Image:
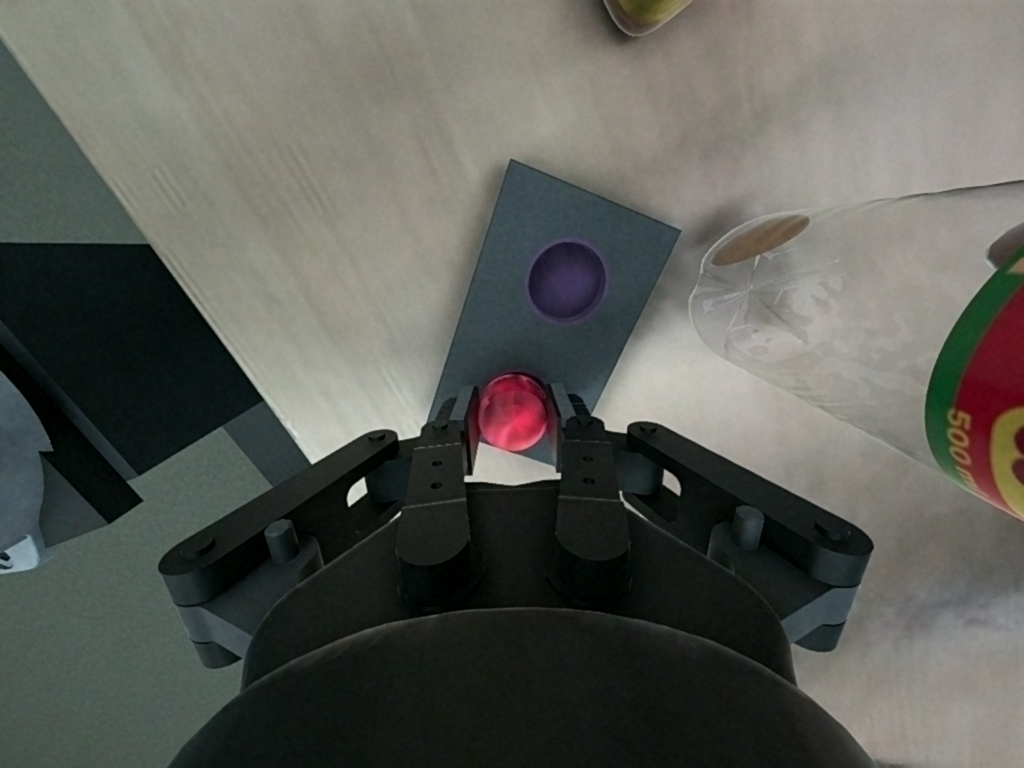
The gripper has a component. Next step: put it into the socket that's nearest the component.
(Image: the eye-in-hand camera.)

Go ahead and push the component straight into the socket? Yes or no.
No. Shift the component 2.0 mm to the right and 3.1 mm away from the viewer. Then guide it straight in.
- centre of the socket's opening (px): (517,404)
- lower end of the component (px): (513,405)
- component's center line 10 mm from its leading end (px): (513,414)
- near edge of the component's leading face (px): (513,374)
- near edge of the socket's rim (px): (517,371)
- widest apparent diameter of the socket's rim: 68 px
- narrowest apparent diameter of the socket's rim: 63 px
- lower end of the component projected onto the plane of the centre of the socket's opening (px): (513,398)
